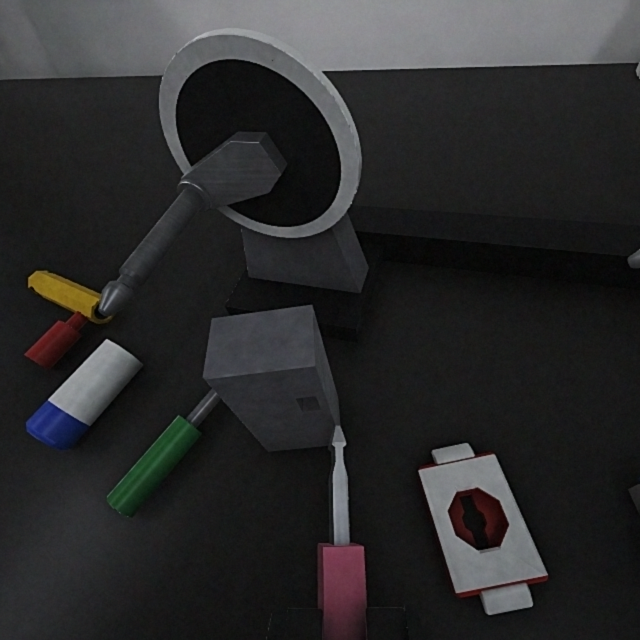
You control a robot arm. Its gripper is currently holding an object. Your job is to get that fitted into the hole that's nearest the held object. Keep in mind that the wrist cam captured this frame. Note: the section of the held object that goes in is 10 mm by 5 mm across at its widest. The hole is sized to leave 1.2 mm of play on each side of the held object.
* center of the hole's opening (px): (308, 404)
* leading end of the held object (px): (336, 427)
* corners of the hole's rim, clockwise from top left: (295, 398), (315, 396), (321, 409), (302, 411)
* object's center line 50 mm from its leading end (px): (340, 603)
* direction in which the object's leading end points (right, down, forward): [0.00, -0.88, 0.47]
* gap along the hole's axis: 9.4 mm
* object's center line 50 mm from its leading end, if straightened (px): (350, 606)
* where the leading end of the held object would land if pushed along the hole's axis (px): (334, 402)
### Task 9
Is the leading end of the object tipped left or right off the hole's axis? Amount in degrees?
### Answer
right, 3°
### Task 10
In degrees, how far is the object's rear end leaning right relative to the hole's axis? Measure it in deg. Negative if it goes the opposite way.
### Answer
-3
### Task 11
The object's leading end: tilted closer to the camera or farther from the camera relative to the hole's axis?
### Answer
closer
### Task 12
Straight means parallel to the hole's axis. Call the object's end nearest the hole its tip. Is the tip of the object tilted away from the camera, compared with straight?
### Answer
No
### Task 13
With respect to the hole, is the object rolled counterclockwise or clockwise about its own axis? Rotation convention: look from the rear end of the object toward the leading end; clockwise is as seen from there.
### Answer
clockwise
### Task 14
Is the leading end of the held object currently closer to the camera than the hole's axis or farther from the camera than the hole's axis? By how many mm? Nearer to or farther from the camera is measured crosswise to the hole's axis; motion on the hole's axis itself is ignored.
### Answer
closer, 0.4 mm
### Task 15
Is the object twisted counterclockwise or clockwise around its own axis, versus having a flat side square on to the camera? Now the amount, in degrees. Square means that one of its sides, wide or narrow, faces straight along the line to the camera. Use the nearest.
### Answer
clockwise, 8°
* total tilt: 9°
